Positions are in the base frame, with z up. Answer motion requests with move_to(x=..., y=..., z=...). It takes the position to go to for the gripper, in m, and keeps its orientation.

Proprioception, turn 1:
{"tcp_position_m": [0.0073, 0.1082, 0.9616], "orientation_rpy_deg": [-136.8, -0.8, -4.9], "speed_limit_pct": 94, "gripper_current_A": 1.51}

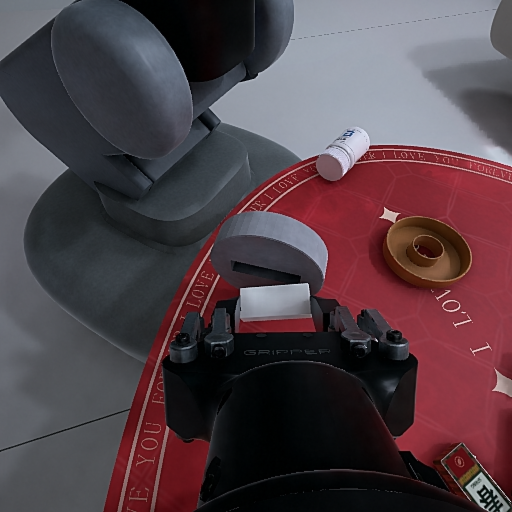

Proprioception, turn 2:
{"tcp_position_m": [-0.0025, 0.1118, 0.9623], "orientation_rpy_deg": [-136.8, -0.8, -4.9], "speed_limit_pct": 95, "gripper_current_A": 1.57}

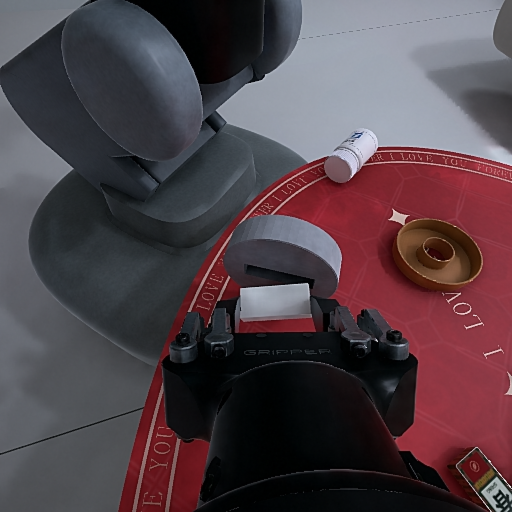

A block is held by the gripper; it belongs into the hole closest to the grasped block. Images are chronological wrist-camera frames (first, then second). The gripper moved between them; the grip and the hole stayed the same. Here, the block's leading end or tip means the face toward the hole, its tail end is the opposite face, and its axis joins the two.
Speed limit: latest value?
95%
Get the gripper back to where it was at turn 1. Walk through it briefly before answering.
Now at [-0.0025, 0.1118, 0.9623]
Move by [0.0098, -0.0036, -0.0007]
x: -0.0025 + 0.0098 = 0.0073
y: 0.1118 - 0.0036 = 0.1082
z: 0.9623 - 0.0007 = 0.9616
Answer: move_to(x=0.0073, y=0.1082, z=0.9616)
